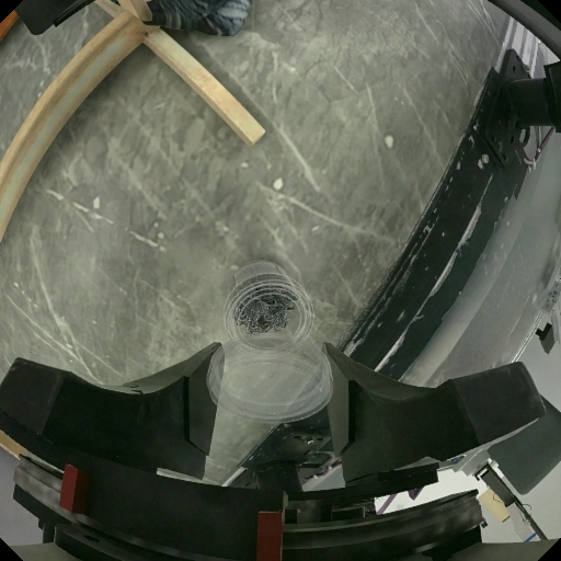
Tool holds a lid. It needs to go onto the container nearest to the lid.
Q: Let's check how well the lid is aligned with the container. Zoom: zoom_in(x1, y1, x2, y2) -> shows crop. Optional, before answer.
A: zoom_in(150, 220, 390, 460)
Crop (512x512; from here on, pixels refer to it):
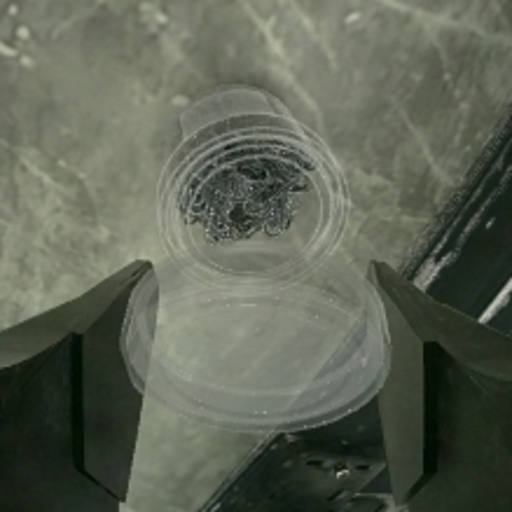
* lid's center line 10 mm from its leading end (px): (254, 366)
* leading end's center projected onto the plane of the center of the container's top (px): (227, 225)
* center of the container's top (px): (256, 219)

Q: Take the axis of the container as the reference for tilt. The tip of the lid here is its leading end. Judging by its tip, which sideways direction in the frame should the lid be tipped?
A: Left

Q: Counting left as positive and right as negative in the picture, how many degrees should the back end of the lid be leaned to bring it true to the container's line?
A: -14.3°
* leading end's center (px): (256, 330)
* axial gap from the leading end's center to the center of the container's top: 47.4 mm

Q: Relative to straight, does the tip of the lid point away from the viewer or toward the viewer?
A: toward
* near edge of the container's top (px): (236, 148)
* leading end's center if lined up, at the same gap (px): (294, 322)

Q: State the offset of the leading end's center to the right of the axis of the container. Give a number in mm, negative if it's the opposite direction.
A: -8.8

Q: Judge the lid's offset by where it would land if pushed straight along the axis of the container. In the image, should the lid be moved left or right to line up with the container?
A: Right
